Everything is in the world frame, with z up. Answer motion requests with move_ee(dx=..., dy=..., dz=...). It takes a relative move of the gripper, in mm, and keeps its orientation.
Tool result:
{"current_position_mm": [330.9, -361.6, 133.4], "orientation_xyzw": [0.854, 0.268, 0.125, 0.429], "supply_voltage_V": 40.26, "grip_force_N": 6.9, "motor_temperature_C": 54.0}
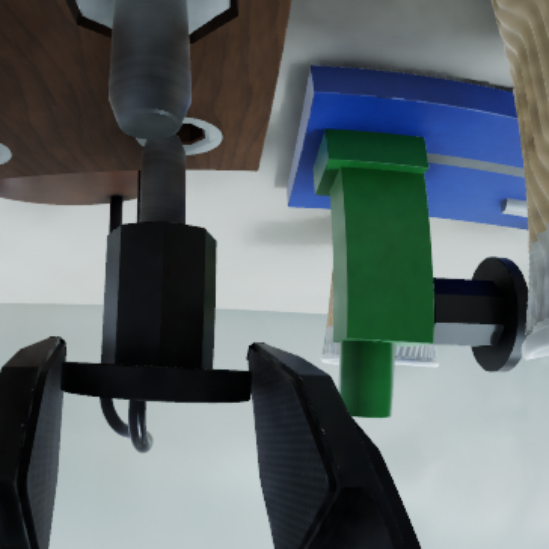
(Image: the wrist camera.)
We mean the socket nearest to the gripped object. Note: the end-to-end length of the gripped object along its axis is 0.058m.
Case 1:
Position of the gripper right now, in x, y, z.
[330.9, -361.6, 133.4]
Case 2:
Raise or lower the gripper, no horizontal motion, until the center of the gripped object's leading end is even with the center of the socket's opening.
move_ee(dx=0.0, dy=0.0, dz=-0.5)
